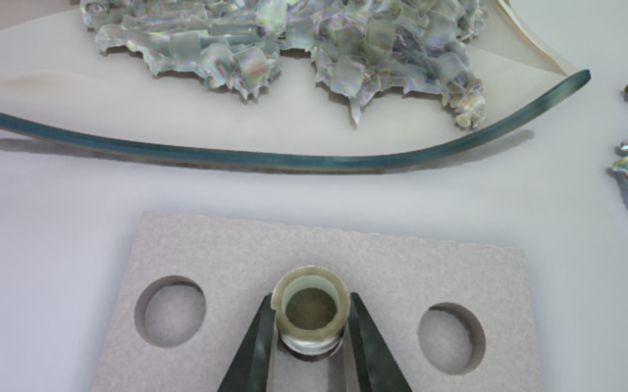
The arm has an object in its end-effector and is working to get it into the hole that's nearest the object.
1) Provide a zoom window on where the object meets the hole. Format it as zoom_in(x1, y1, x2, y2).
zoom_in(260, 260, 390, 390)
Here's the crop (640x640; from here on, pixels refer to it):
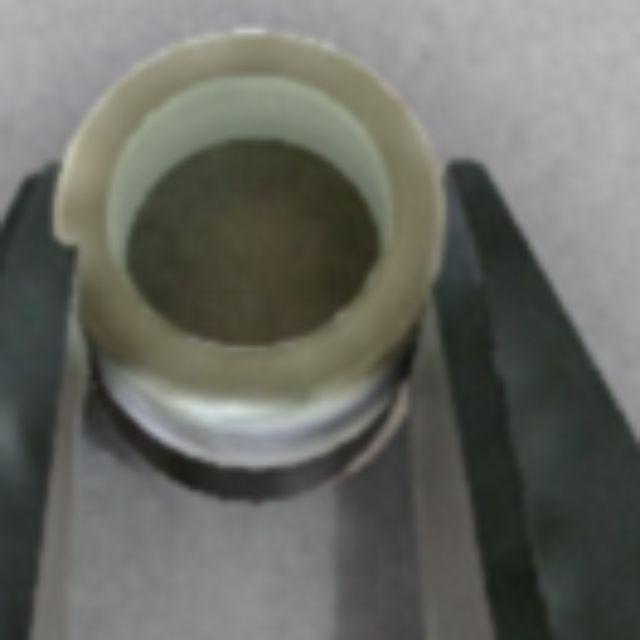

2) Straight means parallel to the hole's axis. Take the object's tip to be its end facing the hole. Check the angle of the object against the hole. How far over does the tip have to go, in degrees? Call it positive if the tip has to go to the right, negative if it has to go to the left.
-5°

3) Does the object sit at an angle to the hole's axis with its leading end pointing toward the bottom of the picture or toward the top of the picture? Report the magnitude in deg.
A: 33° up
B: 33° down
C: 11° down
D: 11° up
C

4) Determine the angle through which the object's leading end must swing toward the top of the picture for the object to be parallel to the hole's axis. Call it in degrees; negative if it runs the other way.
11
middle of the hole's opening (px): (257,315)
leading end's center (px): (256,300)
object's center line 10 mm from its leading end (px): (250,221)
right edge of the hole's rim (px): (429,317)
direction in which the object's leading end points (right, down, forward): [0.02, 0.57, 0.82]

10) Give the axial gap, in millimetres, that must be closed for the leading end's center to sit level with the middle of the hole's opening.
Can't tell exactly from nearly end-on: about 0 to 6 mm. A side view would help.
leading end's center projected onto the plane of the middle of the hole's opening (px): (251,310)
